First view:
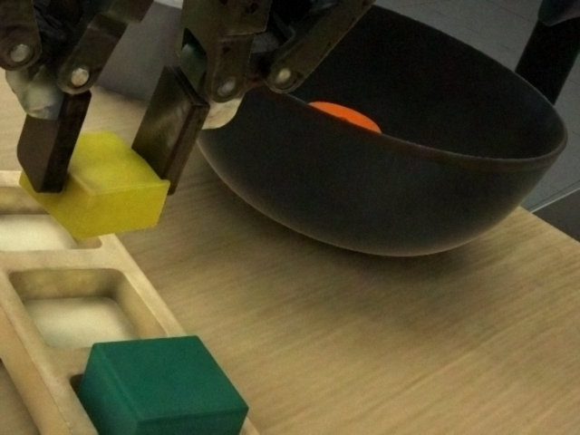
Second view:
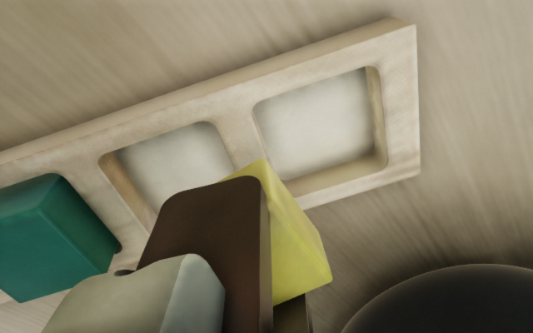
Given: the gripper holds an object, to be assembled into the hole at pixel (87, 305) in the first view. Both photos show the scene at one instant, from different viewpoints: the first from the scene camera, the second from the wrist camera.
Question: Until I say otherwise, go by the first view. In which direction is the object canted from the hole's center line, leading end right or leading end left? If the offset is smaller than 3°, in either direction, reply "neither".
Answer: neither

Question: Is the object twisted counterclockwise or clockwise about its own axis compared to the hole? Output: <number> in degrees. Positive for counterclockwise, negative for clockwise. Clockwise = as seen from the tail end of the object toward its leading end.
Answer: 14

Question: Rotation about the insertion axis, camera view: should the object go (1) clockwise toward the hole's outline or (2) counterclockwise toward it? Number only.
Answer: 1

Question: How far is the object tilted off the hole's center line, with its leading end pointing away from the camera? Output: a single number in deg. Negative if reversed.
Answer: 1

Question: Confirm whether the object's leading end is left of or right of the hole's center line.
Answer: left

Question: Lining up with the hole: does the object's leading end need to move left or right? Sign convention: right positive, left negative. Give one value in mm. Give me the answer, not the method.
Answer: 8.5

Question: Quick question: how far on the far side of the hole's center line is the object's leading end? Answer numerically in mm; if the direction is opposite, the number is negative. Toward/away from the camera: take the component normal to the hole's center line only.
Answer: 18.6

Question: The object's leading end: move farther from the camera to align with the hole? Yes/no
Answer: no

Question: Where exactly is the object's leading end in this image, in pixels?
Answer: [87, 205]

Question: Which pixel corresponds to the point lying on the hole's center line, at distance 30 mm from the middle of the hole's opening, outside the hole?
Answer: [111, 223]

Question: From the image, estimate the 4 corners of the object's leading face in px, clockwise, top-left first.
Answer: [16, 183], [97, 173], [157, 227], [76, 241]

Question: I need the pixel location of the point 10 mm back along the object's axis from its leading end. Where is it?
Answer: [95, 178]

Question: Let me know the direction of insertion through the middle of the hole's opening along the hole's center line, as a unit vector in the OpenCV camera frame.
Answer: [-0.31, 0.84, 0.44]

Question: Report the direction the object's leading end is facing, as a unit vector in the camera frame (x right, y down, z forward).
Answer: [-0.34, 0.83, 0.45]

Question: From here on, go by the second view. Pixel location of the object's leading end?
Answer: [242, 222]

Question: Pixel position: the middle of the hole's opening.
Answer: [179, 187]

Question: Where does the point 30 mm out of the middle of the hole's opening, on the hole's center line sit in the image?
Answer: [166, 257]

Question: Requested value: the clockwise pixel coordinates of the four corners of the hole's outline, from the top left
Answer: [91, 157], [211, 117], [253, 211], [154, 242]

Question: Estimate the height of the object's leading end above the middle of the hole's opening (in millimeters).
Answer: 23.6

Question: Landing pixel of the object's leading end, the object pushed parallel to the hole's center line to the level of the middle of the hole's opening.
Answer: [238, 173]

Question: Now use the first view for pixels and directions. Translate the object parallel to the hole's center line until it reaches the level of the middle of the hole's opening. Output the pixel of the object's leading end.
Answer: [70, 268]
